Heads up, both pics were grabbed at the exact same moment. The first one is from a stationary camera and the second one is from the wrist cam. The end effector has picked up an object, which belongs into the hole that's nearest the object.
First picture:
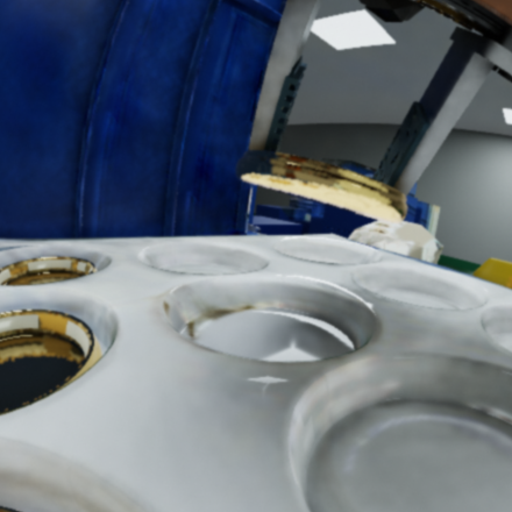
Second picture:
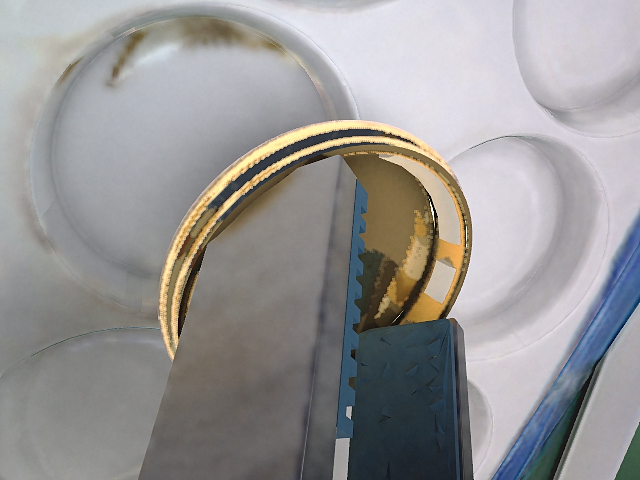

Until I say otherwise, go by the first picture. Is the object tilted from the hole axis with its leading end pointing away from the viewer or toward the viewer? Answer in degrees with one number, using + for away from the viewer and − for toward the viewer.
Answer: -2
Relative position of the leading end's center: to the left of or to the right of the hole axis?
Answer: Right
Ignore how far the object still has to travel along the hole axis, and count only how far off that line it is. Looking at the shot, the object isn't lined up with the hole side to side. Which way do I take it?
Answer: Left
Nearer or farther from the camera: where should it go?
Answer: nearer
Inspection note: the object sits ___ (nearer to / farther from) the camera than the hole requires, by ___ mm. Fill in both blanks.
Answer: Farther from, 7.0 mm
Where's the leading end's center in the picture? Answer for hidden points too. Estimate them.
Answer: (317, 201)
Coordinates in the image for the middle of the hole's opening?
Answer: (271, 304)
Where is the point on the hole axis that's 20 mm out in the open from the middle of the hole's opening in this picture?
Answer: (276, 254)
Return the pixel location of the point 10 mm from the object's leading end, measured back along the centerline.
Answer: (325, 176)
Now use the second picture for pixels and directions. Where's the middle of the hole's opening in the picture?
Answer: (214, 178)
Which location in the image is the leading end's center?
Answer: (316, 268)
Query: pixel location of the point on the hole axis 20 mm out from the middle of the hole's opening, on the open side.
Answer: (231, 208)
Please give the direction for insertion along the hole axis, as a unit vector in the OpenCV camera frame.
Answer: [-0.35, -0.42, 0.83]
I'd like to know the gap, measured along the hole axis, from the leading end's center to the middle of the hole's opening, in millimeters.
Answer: 40.9 mm
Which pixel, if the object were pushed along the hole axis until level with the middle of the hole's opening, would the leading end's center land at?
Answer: (263, 198)
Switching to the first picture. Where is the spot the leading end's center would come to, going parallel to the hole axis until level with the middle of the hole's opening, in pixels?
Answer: (304, 302)
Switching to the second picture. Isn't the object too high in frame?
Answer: No
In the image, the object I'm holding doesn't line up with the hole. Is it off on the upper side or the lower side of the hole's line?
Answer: lower
